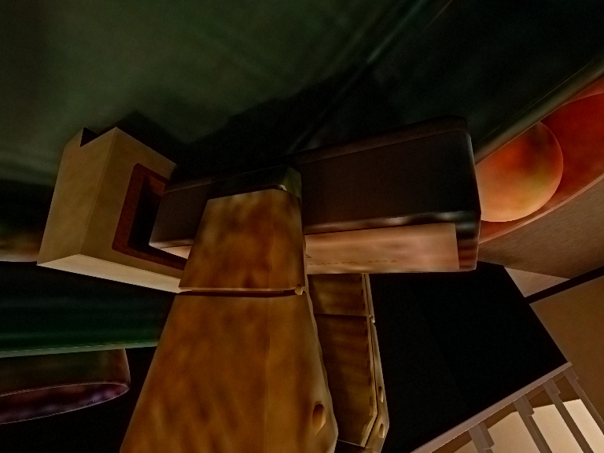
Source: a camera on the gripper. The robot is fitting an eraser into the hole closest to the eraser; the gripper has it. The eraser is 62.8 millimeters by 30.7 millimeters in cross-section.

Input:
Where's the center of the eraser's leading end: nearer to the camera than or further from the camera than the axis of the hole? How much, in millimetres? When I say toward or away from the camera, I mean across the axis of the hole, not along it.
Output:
3 mm further
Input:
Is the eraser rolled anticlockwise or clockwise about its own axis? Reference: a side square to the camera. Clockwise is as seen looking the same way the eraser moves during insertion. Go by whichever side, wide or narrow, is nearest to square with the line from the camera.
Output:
Clockwise
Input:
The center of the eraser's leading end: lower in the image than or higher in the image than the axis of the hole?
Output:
Lower
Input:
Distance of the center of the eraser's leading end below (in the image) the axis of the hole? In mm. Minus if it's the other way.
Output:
2
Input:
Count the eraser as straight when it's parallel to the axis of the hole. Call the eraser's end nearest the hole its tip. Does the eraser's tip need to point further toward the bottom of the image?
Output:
Yes
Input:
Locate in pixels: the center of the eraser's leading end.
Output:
(204, 235)
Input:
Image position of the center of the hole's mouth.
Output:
(197, 233)
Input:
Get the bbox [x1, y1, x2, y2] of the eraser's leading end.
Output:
[145, 183, 244, 276]
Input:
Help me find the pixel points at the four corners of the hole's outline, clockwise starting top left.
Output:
(145, 173), (242, 225), (237, 280), (126, 247)
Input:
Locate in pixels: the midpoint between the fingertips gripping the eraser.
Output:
(308, 208)
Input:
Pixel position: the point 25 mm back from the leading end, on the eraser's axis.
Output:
(242, 231)
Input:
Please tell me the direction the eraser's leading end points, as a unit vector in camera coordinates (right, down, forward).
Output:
[-0.89, 0.09, 0.45]
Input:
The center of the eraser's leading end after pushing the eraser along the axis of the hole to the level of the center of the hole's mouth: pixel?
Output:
(201, 236)
